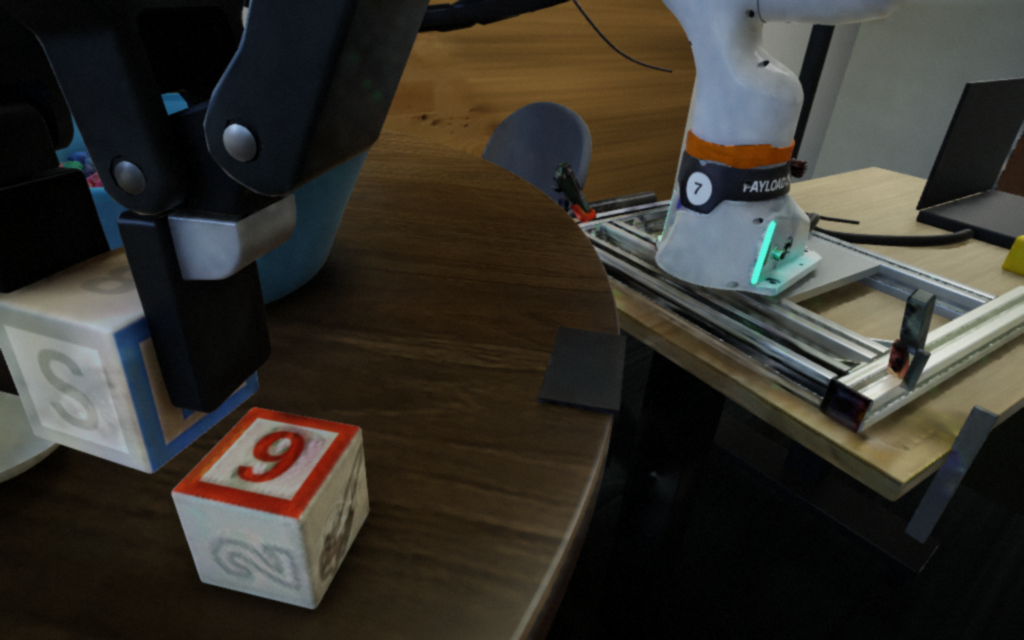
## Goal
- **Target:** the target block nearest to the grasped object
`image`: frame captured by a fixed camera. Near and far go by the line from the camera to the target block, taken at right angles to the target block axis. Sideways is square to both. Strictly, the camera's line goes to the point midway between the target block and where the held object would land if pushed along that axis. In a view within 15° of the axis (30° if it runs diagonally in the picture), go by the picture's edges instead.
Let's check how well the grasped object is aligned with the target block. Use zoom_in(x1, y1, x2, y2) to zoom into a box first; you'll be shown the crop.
zoom_in(0, 100, 500, 600)
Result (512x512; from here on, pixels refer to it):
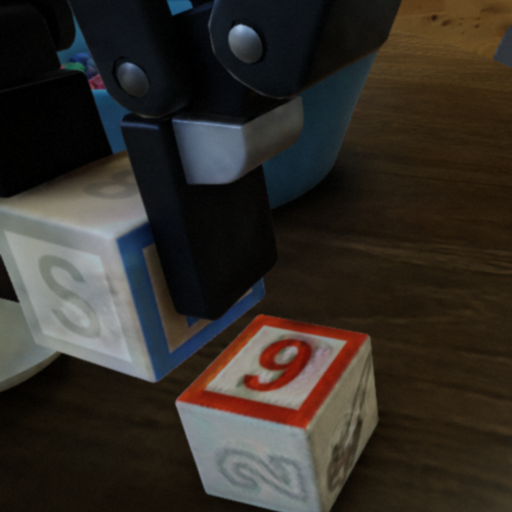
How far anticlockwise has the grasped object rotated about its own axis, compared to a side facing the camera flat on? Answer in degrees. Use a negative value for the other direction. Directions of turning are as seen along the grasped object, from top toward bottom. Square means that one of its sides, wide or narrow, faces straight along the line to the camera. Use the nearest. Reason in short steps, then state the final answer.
Across its bottom, its midline runs from (92, 366) to (214, 282)
Square to the camera, that would run from (71, 345) to (236, 297)
So it's rolled about 36° anticlockwise
Answer: 36
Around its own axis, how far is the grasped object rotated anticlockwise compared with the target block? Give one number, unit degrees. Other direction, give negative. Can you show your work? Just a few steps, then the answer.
Across its bottom, its midline runs from (92, 366) to (214, 282)
Matched to the target block, that would run from (100, 368) to (208, 281)
So it's rolled about 6° clockwise
Answer: -6
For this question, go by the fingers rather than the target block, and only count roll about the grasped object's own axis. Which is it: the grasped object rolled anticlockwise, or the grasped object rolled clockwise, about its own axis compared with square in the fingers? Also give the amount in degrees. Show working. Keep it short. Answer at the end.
Across its bottom, its midline runs from (92, 366) to (214, 282)
Square in the fingers, that would run from (99, 367) to (208, 281)
So it's rolled about 6° clockwise
Answer: Clockwise, 6°
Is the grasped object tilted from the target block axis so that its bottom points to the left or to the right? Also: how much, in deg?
Left, 1°
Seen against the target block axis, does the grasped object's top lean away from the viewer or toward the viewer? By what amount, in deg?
Away, 1°
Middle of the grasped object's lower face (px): (159, 319)
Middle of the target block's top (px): (279, 364)
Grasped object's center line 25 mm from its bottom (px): (126, 209)
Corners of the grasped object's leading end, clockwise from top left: (34, 346), (162, 268), (268, 297), (155, 387)
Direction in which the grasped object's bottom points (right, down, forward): [-0.06, 0.88, 0.48]
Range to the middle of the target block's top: 14.3 cm
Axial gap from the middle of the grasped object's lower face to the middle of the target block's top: 14.3 mm
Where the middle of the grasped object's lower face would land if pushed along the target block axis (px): (177, 372)
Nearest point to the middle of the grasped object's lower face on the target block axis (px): (268, 312)
